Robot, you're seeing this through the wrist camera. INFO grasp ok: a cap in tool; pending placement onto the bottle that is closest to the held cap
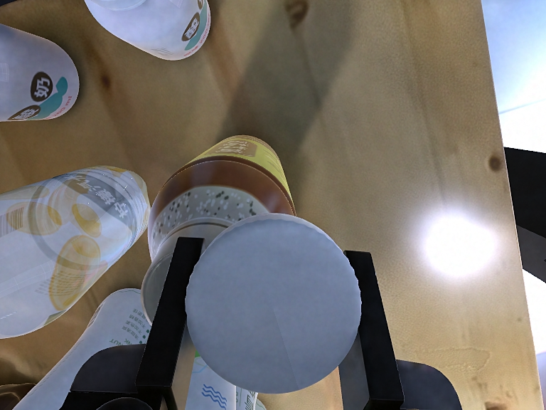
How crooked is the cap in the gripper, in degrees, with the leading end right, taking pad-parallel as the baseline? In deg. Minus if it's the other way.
2
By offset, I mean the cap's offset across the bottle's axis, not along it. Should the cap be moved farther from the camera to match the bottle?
Yes
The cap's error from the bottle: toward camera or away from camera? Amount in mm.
Toward camera, 9.2 mm.
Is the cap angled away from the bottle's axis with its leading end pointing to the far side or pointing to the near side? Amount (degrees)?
far side, 11°
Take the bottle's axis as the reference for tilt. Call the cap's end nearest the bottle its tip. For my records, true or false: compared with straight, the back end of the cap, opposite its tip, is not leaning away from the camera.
True
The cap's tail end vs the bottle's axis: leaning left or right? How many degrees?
left, 3°
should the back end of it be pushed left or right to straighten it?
right
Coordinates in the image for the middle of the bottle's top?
[199, 299]
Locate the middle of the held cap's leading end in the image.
[272, 288]
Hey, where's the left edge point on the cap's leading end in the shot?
[197, 276]
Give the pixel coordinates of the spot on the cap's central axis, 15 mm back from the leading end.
[273, 308]
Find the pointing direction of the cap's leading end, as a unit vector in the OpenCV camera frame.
[-0.01, -0.05, 1.00]
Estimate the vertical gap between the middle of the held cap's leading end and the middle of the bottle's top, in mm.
5.3 mm
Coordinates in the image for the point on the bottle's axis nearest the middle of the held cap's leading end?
[196, 310]
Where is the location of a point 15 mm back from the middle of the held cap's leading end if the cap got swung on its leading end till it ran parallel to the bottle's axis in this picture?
[274, 321]
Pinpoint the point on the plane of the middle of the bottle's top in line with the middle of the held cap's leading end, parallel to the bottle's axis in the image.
[272, 279]
